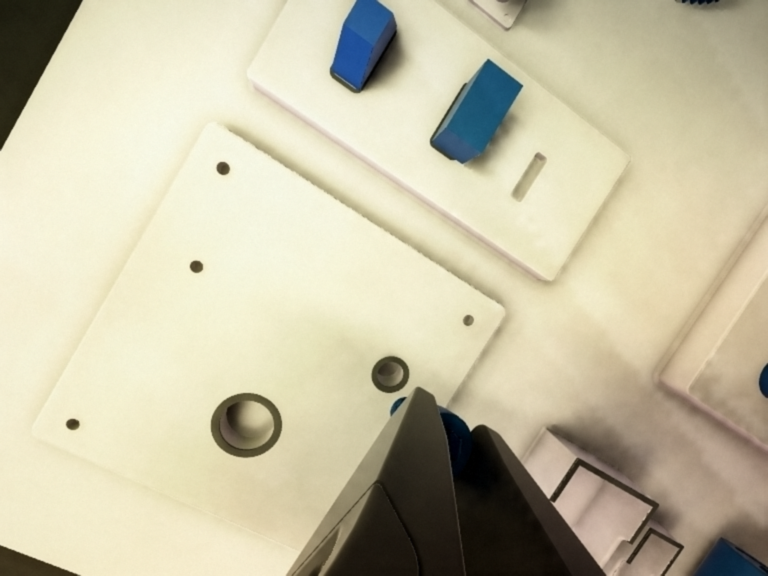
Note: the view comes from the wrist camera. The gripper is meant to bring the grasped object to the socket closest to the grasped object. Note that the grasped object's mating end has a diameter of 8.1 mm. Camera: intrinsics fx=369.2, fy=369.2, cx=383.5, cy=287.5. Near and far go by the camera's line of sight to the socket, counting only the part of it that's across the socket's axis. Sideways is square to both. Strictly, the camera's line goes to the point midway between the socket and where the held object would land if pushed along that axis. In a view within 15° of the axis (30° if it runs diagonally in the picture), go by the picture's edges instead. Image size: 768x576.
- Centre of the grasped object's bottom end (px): (404, 412)
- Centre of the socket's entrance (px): (390, 374)
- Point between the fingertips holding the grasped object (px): (434, 423)
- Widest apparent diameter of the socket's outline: 27 px
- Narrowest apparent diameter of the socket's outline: 25 px
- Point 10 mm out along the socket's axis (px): (395, 386)
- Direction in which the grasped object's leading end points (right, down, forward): [-0.20, 0.10, 0.97]
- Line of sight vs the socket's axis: 22.7 degrees
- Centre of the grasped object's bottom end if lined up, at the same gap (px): (404, 411)
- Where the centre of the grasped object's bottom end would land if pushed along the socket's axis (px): (390, 375)

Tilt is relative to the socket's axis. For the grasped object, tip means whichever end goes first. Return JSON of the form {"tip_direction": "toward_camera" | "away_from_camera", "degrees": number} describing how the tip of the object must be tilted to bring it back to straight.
{"tip_direction": "toward_camera", "degrees": 11.0}

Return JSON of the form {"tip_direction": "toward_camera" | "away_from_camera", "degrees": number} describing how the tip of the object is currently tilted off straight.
{"tip_direction": "away_from_camera", "degrees": 11.0}

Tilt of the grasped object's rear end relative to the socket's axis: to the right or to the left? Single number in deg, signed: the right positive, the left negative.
9.1

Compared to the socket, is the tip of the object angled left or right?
Left.
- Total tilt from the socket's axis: 14.2 degrees
